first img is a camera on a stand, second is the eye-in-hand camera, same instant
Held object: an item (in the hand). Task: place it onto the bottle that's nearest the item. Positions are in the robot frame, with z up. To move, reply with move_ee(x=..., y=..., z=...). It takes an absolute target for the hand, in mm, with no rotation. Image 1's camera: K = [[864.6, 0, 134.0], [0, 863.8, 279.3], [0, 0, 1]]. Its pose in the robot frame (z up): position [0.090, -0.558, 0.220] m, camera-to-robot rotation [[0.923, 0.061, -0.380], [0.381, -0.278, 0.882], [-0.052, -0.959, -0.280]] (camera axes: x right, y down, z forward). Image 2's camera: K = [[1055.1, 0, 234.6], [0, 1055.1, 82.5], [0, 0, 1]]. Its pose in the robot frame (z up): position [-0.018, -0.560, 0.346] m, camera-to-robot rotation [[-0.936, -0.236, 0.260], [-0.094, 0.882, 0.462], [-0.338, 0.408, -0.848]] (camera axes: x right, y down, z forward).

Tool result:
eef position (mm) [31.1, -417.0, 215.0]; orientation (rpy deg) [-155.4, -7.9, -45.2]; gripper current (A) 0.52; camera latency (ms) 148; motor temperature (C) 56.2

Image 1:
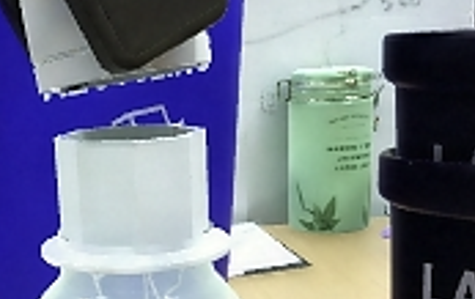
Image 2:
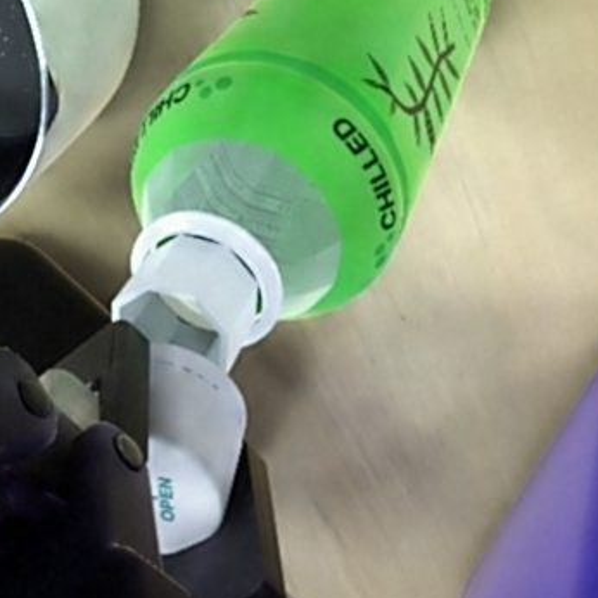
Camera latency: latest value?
148 ms
